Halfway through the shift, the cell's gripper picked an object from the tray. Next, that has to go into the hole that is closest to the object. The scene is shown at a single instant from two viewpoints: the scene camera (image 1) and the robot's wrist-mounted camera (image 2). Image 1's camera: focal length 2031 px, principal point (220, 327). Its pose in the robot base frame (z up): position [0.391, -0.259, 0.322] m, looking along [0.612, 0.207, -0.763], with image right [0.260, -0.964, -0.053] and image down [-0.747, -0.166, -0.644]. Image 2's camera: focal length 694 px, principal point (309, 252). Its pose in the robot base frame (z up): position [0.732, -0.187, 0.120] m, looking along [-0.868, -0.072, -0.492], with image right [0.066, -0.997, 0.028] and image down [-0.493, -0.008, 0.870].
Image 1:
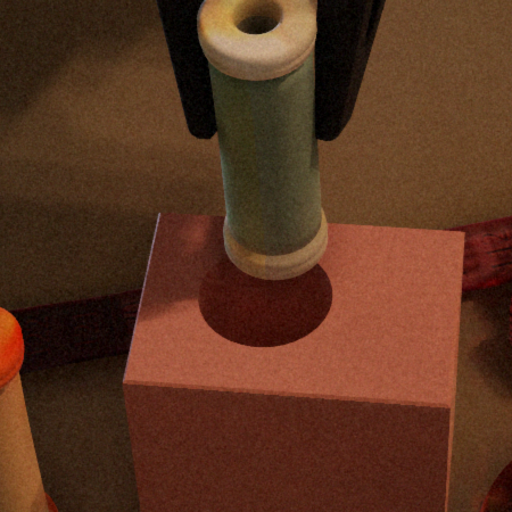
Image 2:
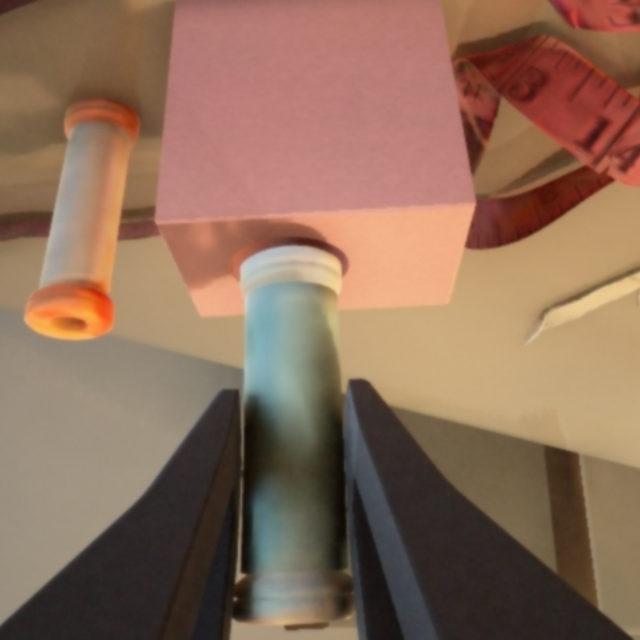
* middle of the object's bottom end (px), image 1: (276, 242)
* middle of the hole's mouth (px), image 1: (265, 295)
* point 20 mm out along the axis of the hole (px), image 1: (261, 216)
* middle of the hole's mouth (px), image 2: (289, 267)
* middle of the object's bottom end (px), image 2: (290, 264)
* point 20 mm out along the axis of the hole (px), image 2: (290, 365)
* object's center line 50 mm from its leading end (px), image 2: (294, 569)
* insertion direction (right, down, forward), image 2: [-0.03, -0.87, 0.49]
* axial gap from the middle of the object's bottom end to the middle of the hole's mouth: 4 mm
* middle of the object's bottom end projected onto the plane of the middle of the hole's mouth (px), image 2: (290, 244)
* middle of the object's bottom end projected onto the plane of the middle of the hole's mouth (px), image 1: (277, 257)

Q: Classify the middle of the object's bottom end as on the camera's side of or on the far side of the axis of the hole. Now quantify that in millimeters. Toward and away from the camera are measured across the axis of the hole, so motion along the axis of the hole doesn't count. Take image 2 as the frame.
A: camera's side, 9 mm

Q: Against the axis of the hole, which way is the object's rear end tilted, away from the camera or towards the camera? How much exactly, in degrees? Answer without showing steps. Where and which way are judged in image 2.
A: away, 5°

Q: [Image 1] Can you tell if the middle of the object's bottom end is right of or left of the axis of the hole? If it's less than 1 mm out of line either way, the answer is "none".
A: right

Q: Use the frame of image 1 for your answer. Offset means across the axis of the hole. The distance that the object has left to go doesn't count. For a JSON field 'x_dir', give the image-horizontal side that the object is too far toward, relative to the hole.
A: right

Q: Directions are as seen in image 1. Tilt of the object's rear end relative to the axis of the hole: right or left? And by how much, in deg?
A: left, 1°

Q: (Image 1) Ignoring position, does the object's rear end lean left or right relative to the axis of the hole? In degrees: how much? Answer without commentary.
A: left, 1°
